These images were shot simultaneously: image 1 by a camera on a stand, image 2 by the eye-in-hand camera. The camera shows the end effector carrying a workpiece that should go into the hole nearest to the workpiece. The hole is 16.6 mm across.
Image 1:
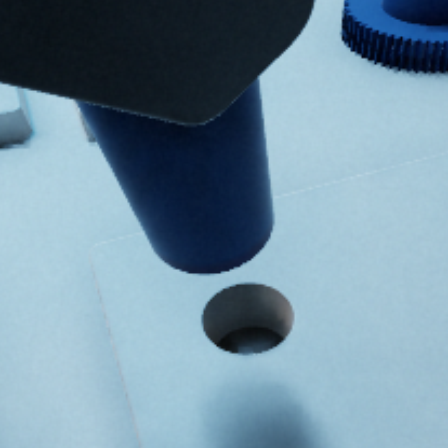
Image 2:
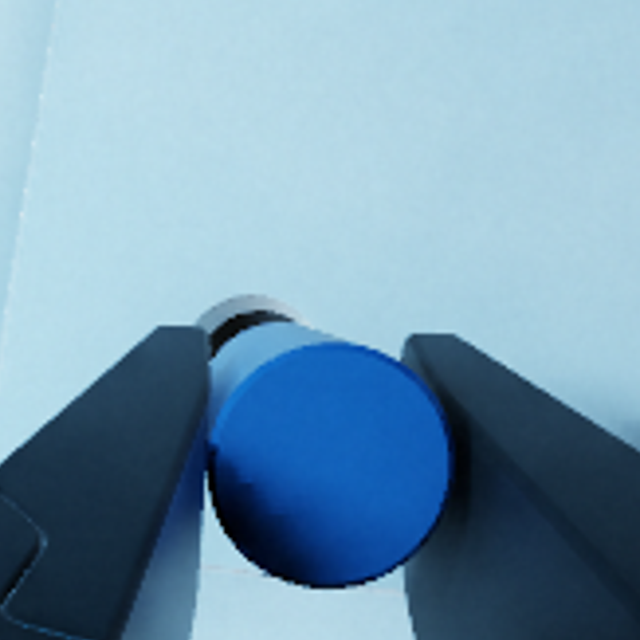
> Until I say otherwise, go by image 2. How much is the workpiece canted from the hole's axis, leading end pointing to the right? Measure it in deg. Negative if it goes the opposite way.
-7
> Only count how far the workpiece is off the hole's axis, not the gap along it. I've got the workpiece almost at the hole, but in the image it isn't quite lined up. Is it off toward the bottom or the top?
bottom
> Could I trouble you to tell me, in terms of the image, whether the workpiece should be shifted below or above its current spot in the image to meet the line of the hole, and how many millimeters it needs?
Above, 6 mm
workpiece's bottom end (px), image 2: (280, 402)
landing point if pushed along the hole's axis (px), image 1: (231, 349)
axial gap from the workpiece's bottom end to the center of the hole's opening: 27 mm
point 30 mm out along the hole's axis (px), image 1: (234, 169)
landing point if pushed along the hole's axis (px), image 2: (294, 416)
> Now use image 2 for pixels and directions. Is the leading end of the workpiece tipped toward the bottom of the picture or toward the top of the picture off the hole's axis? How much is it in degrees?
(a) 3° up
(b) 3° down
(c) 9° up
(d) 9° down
c
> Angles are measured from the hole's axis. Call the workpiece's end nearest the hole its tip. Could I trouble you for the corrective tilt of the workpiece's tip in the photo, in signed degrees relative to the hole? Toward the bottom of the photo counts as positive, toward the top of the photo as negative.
+9°
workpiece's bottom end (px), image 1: (211, 223)
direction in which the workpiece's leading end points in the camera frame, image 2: [0.06, 0.08, 1.00]
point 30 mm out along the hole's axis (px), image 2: (226, 338)
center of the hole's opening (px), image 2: (251, 365)
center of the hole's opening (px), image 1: (248, 316)
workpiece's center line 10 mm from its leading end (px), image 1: (192, 159)
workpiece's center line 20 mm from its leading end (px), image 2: (296, 422)
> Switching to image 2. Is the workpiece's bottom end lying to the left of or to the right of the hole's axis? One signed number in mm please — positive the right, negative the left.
5
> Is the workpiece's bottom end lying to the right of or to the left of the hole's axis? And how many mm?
5 mm right
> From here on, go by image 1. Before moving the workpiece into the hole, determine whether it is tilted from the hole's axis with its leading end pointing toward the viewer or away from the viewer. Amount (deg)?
10° away
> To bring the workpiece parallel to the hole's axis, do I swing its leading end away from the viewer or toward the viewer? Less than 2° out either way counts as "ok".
toward
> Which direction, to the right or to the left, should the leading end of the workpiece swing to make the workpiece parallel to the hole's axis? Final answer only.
left
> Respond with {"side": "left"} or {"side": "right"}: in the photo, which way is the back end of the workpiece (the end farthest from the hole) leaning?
{"side": "left"}
